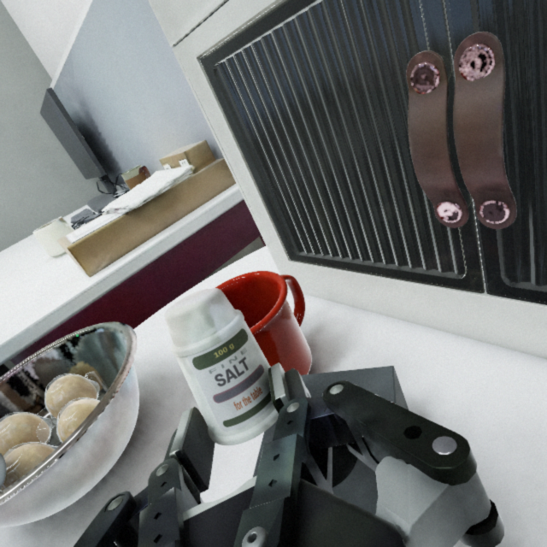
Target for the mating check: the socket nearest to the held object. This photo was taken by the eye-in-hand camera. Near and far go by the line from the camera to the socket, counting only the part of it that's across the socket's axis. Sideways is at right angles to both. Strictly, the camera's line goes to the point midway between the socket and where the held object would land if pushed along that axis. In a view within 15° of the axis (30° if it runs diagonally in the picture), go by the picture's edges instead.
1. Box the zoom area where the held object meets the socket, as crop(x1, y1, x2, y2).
crop(160, 267, 440, 547)
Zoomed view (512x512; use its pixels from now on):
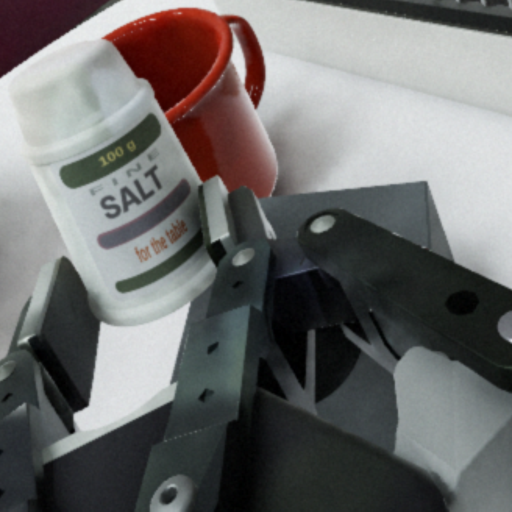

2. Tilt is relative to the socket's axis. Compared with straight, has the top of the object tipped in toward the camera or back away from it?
It has tipped 15.1 degrees back away from the camera.

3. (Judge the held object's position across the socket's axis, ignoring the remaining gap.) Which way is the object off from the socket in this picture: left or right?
left

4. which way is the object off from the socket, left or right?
left

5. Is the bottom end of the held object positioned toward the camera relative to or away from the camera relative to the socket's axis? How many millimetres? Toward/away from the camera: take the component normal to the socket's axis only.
Away, 14 mm
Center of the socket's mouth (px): [289, 330]
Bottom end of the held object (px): [163, 267]
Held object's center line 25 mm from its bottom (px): [125, 194]
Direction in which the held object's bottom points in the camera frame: [0.41, 0.89, 0.21]

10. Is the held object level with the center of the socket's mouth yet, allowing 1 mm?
No
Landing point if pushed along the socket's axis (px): [213, 340]
